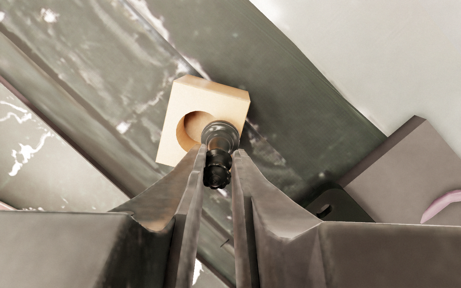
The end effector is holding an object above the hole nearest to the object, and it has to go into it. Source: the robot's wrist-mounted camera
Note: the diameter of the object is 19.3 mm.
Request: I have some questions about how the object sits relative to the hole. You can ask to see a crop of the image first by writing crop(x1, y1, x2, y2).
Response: crop(140, 50, 300, 210)
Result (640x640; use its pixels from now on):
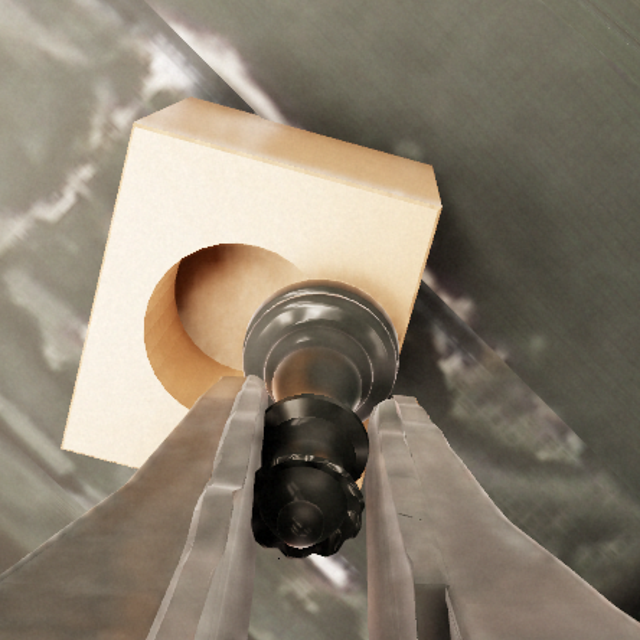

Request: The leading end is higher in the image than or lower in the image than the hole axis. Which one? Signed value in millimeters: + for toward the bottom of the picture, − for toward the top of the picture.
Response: 1

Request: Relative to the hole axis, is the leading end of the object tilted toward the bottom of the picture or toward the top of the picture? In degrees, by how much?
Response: Up, 12°

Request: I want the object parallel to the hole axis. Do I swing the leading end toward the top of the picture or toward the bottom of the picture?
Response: Down
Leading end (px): [321, 348]
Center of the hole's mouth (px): [236, 335]
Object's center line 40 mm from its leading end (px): [300, 527]
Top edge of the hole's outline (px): [233, 242]
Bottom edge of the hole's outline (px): [238, 424]
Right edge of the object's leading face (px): [399, 349]
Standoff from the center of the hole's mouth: 3 mm
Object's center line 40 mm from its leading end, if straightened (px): [299, 451]
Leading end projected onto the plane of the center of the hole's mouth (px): [322, 343]
